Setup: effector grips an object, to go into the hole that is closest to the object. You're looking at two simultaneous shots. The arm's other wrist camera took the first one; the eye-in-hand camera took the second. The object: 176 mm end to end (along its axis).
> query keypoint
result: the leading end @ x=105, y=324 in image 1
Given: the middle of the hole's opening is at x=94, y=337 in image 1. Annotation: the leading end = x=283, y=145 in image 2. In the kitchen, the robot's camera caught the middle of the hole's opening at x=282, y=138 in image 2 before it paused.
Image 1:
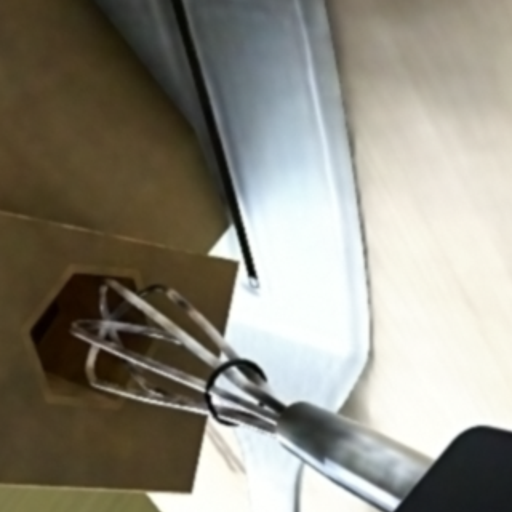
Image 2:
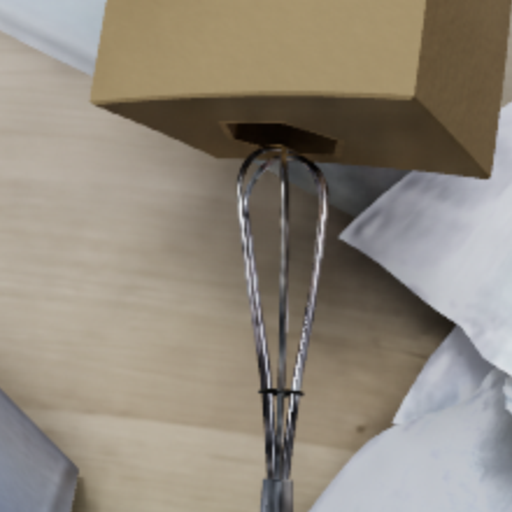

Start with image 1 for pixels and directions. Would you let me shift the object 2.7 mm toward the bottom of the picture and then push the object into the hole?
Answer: No. Swing the object's back end 4° toward the top of the picture and 10° to the far side, pivoting on its leading end. Then make that move, and guide it straight in.
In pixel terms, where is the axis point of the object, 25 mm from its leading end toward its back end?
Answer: x=165, y=355
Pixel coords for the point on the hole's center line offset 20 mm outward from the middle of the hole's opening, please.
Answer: x=162, y=361
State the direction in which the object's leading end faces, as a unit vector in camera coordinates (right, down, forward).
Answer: [-0.47, -0.20, 0.86]
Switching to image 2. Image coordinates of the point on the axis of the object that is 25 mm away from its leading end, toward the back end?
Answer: x=282, y=268
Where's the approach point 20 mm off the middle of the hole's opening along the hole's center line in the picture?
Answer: x=267, y=238
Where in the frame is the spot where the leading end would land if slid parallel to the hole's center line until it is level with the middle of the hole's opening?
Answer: x=283, y=142
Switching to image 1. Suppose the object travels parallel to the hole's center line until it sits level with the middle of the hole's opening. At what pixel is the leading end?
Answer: x=104, y=323
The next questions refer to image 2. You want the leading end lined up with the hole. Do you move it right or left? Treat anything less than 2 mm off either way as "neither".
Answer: neither
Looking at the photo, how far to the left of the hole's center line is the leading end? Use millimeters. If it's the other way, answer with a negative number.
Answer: -0.3
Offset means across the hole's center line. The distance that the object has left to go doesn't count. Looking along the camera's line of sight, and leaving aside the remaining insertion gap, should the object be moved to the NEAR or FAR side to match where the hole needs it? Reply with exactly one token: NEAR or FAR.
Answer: NEAR
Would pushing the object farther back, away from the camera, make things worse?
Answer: Yes
